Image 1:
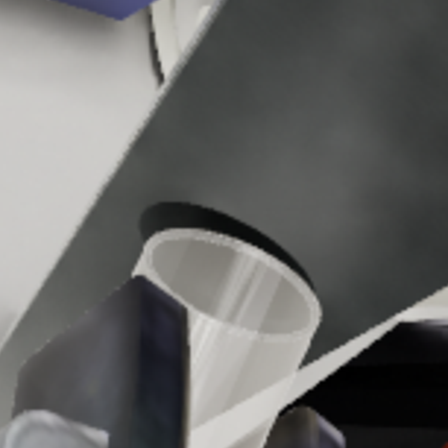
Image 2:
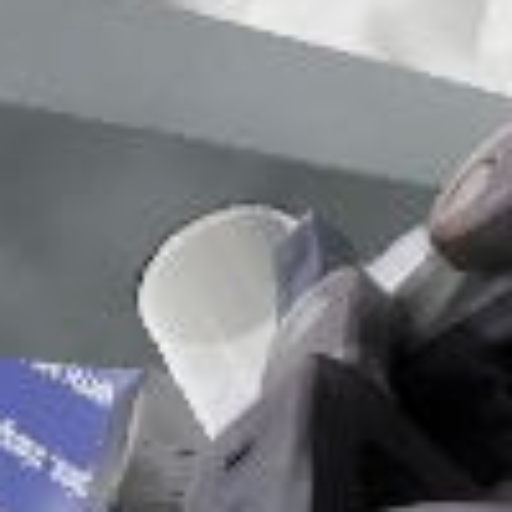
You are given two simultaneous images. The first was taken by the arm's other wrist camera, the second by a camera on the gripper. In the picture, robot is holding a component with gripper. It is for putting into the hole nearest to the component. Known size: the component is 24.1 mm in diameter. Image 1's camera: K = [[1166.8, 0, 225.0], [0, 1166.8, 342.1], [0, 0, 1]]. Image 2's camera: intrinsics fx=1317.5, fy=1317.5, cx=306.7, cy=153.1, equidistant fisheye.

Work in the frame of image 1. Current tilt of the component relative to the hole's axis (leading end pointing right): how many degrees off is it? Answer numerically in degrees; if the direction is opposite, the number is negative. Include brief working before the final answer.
Leading end at (231, 285)
10 mm back along its center line: (202, 351)
If it were straight, that would be at (197, 350)
The difference has a component of 4.6 px right
At about 8.06 px/mm, that's 4.6 / 8.06 = 0.6 mm
Its tail end leans asin(0.6 / 10) = 3° that way, so its leading end points left
Final answer: -3

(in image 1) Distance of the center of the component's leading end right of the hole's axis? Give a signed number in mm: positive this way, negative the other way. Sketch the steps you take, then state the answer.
Leading end at (231, 285), hole at (226, 264)
Gap along the axis ≈ 2.9 mm
Pushed straight in, it lands at (241, 266)
Its miss has a component of 14.8 px right
Scale that way ≈ 7.77 px/mm
Offset = 14.8 / 7.77 = 1.9 mm
Final answer: 1.9
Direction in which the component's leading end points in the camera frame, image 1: [0.37, -0.84, 0.40]
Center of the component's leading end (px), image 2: (227, 280)
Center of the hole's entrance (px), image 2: (224, 276)
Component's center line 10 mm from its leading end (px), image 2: (255, 329)
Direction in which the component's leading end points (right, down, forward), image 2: [-0.40, -0.55, 0.74]
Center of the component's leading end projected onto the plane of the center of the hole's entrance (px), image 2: (219, 266)
